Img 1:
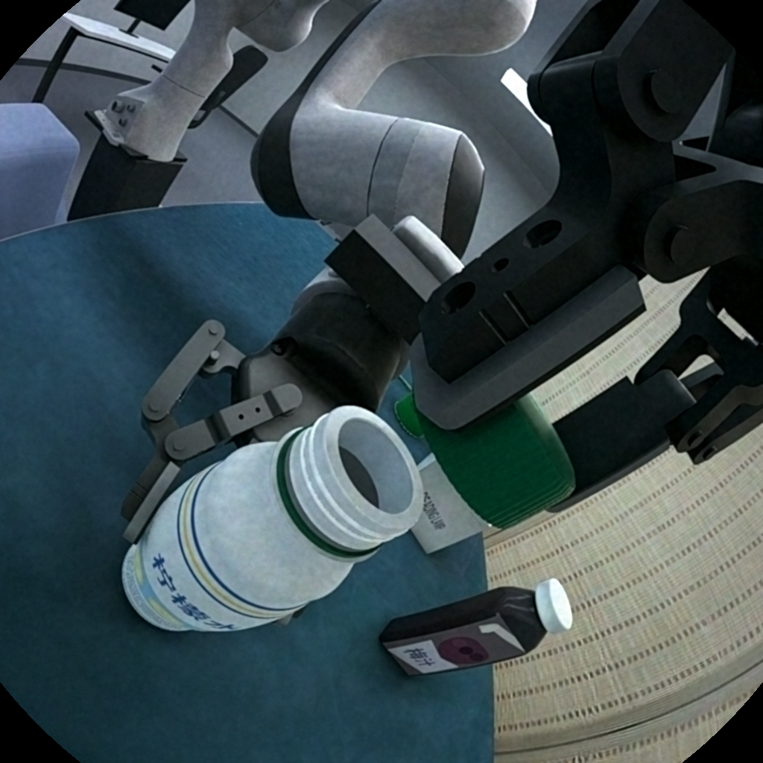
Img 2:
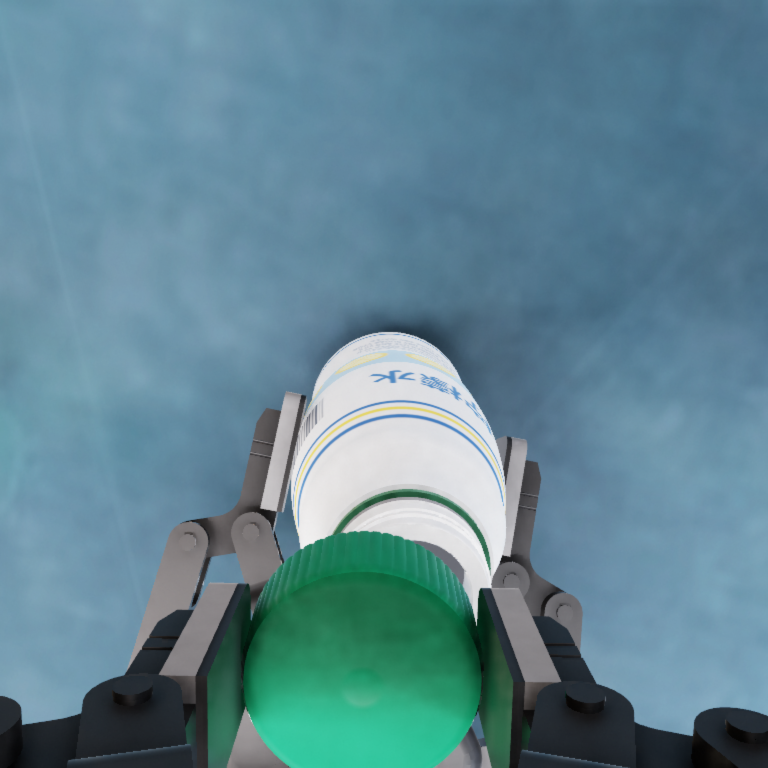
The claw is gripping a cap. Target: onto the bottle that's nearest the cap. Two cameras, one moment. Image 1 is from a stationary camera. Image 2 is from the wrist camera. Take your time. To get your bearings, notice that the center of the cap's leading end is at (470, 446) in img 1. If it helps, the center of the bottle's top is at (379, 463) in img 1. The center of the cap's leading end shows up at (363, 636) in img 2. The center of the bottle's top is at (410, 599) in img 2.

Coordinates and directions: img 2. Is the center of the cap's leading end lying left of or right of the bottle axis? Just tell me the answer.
left

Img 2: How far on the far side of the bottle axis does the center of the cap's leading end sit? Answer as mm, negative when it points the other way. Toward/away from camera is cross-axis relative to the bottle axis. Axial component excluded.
-2.4

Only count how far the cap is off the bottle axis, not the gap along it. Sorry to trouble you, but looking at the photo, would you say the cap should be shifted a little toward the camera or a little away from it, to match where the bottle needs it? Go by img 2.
away

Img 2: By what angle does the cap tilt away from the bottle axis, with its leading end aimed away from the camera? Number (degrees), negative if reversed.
0.1

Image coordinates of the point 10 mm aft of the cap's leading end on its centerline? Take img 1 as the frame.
(506, 423)

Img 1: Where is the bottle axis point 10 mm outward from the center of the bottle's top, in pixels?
(411, 443)

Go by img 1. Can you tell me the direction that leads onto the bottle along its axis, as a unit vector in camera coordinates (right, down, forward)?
[-0.71, 0.57, 0.41]

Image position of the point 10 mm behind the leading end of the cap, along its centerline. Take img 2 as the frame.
(363, 663)

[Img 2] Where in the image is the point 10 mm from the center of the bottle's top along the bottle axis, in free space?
(412, 621)

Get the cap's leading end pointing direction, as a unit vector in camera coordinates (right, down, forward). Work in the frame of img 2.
[-0.01, -0.19, 0.98]

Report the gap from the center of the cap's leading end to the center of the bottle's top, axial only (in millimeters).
19.5

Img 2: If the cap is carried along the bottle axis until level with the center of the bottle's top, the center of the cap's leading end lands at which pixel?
(364, 590)

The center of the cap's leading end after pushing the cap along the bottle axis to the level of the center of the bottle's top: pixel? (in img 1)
(407, 484)
